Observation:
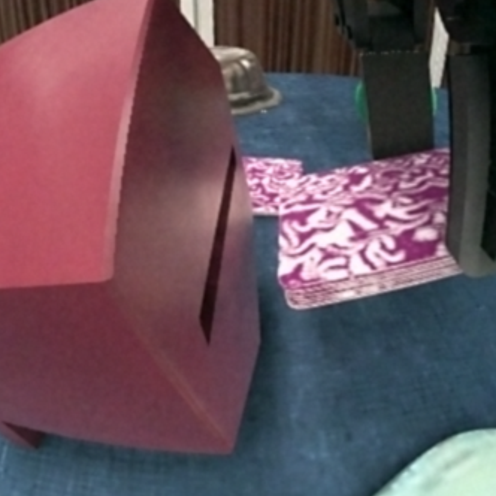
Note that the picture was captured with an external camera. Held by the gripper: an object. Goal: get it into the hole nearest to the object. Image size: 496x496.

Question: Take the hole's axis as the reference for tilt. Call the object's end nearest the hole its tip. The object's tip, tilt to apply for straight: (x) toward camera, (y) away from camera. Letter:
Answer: x
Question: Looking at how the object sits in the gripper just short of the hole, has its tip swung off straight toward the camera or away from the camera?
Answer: Its tip has swung 2° away from the camera.
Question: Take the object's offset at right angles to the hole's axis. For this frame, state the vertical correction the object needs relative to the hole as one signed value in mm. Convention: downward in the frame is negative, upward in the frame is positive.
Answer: +4.8 mm
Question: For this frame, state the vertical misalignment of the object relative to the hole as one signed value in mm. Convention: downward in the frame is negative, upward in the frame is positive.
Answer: -4.8 mm
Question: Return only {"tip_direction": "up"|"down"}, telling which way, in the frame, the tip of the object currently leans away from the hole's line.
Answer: {"tip_direction": "down"}
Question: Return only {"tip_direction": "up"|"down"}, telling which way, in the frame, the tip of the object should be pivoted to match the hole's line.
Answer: {"tip_direction": "up"}
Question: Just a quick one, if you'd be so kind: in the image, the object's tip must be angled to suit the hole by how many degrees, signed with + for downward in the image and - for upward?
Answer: -5°
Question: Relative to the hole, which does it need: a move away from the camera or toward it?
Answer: toward
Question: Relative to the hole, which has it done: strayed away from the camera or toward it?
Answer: away
